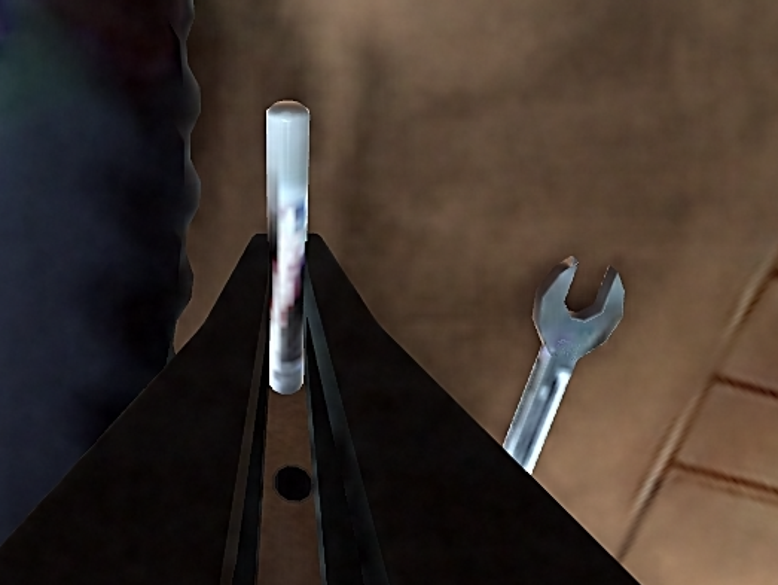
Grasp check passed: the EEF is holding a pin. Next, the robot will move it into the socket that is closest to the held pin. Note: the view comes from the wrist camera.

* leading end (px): (285,381)
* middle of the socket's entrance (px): (293,483)
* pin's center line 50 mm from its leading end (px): (287,178)
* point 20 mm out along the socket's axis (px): (300,400)
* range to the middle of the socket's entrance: 14.7 cm
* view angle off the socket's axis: 43°
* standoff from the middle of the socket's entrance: 22.7 mm
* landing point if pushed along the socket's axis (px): (278,474)
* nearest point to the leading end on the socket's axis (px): (301,389)

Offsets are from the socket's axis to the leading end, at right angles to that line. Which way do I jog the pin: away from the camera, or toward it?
toward

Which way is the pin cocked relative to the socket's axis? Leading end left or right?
right

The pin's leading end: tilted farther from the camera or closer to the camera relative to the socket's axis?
farther
